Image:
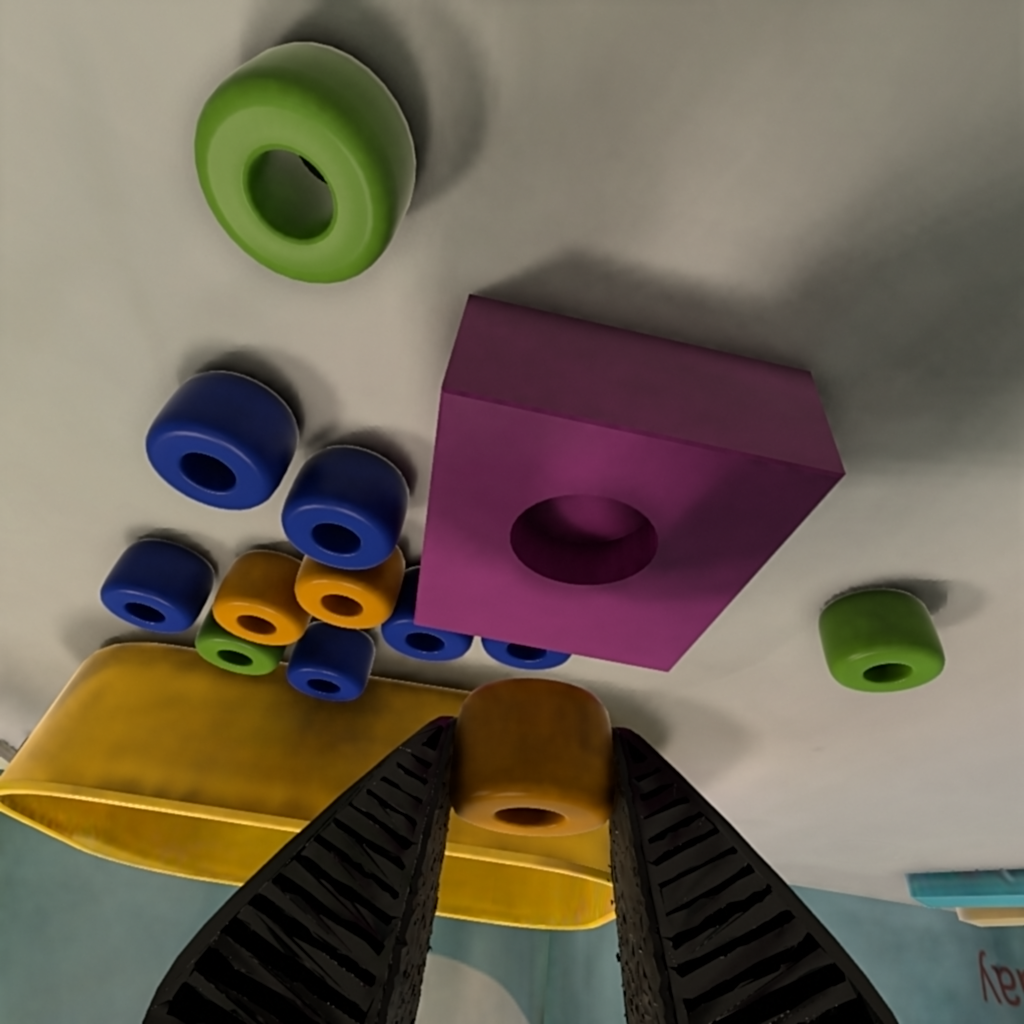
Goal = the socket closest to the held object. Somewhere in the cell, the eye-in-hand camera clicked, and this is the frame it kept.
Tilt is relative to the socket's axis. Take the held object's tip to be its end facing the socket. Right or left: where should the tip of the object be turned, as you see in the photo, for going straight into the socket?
right

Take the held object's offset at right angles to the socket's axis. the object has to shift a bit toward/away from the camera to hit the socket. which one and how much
toward, 13.6 mm

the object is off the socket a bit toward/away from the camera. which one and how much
away, 13.6 mm

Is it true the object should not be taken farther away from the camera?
Yes

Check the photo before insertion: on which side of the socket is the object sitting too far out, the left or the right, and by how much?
The left, 7.1 mm
